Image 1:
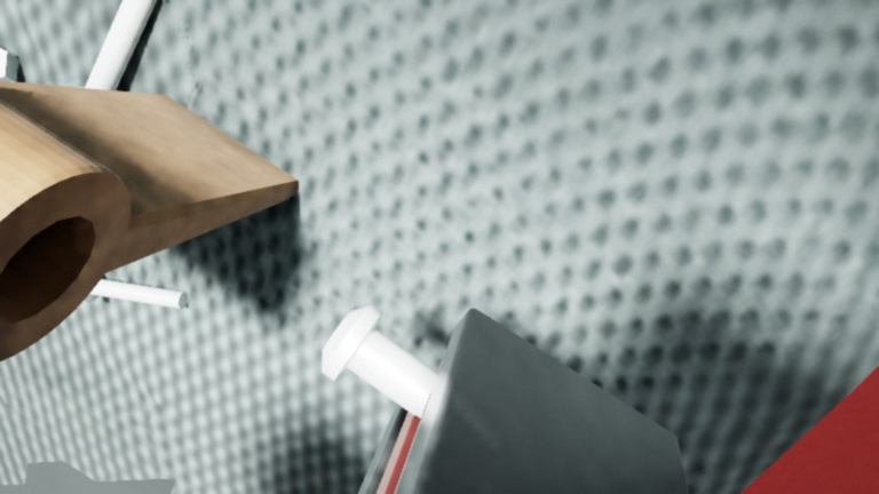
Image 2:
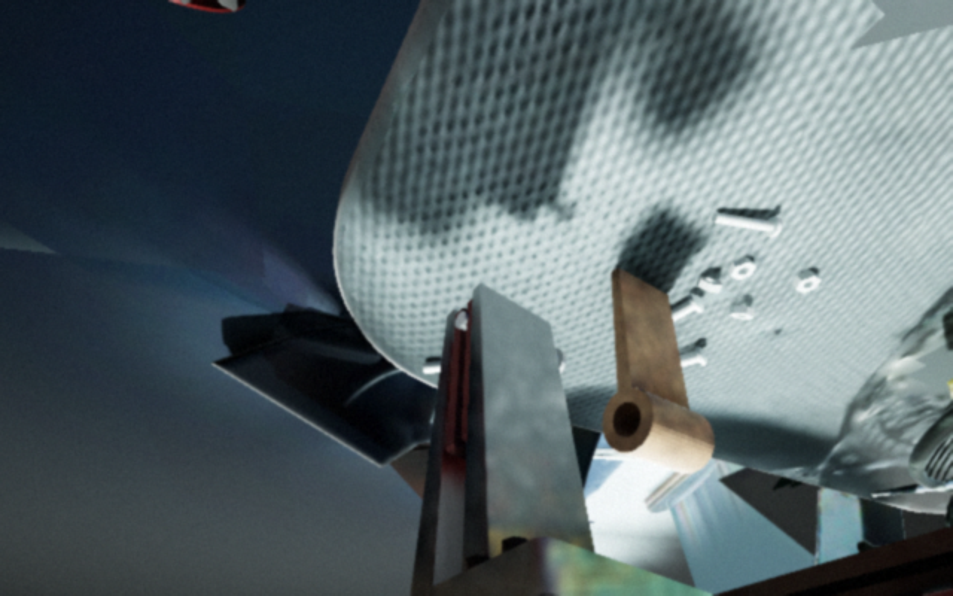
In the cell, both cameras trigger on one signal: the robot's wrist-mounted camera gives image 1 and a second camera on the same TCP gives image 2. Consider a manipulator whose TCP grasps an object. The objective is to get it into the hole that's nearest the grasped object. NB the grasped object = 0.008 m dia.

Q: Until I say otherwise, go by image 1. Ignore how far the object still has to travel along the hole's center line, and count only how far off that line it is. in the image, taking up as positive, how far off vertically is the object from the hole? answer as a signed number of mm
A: +9.1 mm
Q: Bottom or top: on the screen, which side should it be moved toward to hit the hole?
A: bottom
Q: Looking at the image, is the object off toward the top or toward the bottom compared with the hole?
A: It's off toward the top of the image.
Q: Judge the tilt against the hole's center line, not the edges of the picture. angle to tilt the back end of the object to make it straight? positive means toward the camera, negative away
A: +1.7°
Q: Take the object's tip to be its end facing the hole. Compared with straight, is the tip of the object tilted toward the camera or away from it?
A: The tip is tilted 1.7° toward the camera.
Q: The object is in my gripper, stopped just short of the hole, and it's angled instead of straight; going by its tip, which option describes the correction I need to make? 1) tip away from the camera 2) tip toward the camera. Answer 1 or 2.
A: 1
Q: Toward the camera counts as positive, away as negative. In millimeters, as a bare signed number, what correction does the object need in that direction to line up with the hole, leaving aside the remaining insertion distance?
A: 7.9
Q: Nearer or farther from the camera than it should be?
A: farther
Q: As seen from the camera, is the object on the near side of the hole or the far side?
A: far
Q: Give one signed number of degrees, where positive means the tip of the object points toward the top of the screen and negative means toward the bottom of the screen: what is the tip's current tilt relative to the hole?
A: 2.5
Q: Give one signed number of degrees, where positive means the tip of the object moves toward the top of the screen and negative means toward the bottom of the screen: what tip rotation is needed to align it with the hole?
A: -2.5
